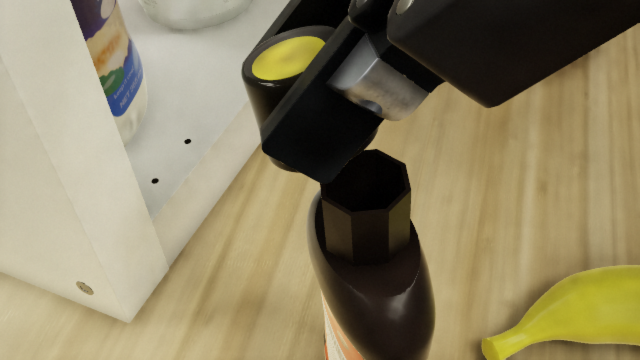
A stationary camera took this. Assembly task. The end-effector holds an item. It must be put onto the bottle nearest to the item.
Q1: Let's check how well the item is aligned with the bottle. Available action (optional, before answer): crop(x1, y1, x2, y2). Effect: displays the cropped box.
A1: crop(200, 0, 460, 260)
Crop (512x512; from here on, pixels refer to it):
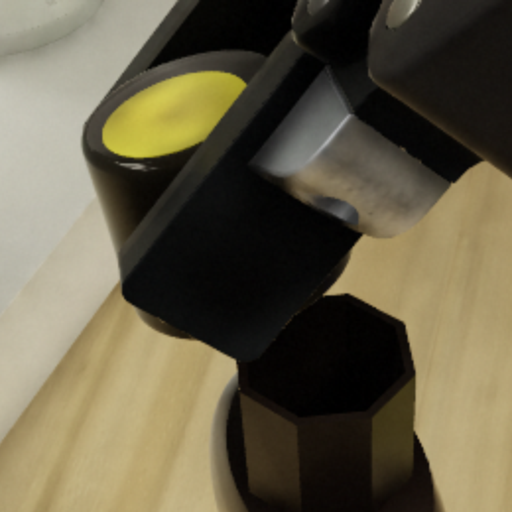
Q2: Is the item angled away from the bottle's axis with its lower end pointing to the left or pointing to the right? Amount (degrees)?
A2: 13° right
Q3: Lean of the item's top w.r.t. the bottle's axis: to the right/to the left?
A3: Left
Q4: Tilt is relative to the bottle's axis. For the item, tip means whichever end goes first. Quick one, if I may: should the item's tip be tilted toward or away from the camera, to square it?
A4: Away
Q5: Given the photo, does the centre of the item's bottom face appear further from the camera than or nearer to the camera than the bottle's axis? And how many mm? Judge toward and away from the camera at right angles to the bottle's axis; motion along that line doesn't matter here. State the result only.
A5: 6.6 mm further
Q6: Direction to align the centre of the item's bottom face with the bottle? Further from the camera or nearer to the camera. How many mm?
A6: 6.6 mm nearer
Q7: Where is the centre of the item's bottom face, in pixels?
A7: (241, 265)
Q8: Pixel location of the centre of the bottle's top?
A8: (323, 356)
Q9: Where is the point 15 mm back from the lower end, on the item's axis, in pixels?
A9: (209, 176)
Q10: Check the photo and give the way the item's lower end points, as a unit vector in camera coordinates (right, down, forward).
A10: [0.29, 0.75, 0.60]
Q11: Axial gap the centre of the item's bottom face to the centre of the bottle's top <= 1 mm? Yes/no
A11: No
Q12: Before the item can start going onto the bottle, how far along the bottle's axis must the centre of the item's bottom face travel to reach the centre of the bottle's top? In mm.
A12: 12.2 mm
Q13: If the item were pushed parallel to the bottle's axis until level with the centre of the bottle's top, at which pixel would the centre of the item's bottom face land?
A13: (247, 328)
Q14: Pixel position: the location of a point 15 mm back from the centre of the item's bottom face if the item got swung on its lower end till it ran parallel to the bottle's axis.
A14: (234, 181)
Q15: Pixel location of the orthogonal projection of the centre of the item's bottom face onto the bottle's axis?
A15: (321, 294)
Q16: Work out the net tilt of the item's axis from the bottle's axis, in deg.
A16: 15
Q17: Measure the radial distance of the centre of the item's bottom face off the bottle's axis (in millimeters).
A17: 12.6
